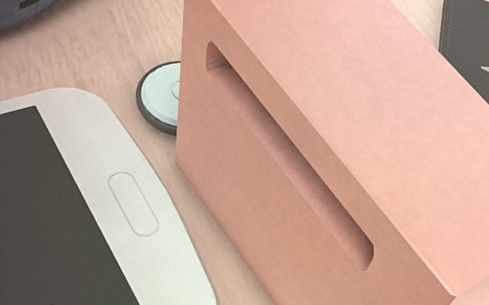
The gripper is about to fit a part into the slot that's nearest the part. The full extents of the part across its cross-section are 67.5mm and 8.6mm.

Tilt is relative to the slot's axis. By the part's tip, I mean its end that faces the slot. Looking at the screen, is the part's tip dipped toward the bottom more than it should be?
Yes
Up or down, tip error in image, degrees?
Down 3.2°
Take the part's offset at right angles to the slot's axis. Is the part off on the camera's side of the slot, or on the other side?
the camera's side
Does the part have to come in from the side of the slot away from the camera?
No
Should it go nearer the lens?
No
